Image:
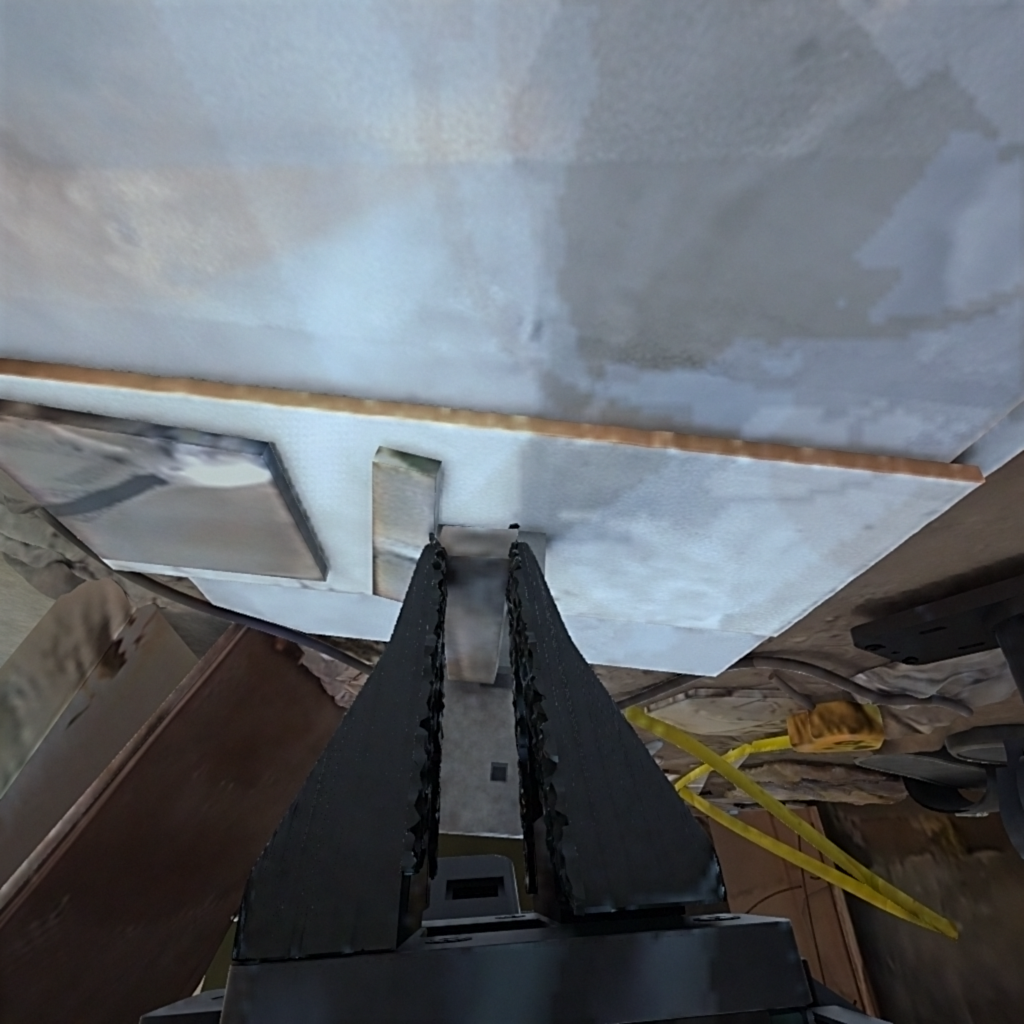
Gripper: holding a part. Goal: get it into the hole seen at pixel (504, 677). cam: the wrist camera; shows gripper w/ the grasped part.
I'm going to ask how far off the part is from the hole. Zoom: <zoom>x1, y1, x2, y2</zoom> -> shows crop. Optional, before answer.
<zoom>390, 570, 560, 740</zoom>
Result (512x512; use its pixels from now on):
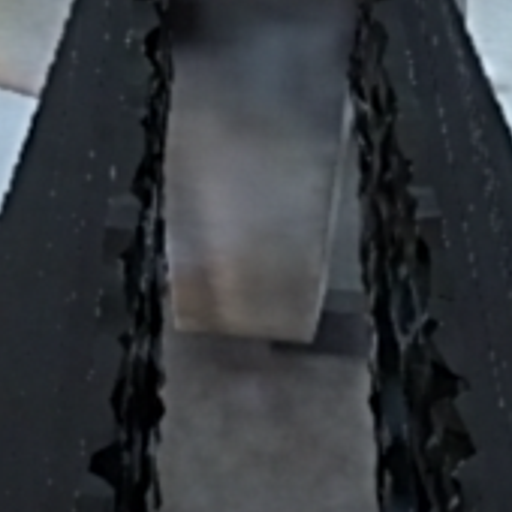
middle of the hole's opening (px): [345, 323]
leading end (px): [251, 307]
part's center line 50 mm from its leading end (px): [253, 171]
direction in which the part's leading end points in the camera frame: [-0.06, 0.53, 0.85]
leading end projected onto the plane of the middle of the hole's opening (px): [250, 309]
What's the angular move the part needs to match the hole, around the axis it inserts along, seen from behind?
3 degrees counterclockwise
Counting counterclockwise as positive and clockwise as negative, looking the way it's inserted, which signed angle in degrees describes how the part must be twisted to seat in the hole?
3°
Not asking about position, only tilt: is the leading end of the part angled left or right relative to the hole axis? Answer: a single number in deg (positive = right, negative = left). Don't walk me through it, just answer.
1
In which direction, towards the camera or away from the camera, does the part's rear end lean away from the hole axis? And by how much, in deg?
towards, 1°
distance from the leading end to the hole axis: 12.5 mm
